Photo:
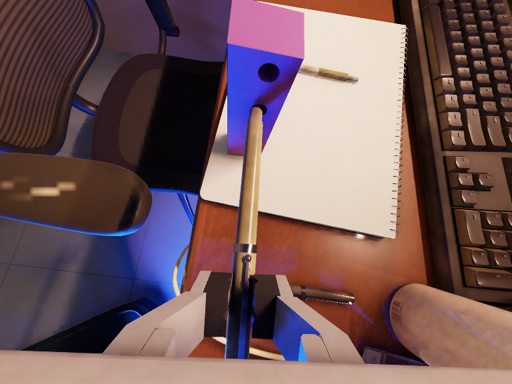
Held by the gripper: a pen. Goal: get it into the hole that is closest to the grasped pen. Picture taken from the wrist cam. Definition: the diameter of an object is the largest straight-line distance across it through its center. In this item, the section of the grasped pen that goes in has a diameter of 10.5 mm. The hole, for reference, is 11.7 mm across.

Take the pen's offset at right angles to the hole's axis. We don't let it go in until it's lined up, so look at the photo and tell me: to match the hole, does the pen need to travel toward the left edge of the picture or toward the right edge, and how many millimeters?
Toward the right edge, 2.2 mm
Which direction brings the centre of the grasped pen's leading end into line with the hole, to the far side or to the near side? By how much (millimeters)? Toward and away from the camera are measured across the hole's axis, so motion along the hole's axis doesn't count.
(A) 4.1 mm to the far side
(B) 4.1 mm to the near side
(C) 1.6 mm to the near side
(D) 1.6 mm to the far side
A
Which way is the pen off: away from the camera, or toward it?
toward
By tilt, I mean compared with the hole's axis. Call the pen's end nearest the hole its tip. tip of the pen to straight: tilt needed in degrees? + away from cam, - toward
-7°
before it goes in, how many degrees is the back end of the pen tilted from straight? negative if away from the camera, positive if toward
+7°
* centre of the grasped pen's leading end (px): (255, 111)
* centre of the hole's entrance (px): (259, 110)
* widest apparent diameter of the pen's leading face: 13 px
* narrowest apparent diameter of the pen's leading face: 10 px
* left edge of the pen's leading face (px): (249, 111)
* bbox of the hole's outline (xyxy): [250, 104, 267, 115]
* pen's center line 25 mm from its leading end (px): (253, 143)
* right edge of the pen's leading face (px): (262, 112)
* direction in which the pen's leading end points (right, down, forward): [0.06, -0.94, 0.34]
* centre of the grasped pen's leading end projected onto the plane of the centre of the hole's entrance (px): (256, 105)
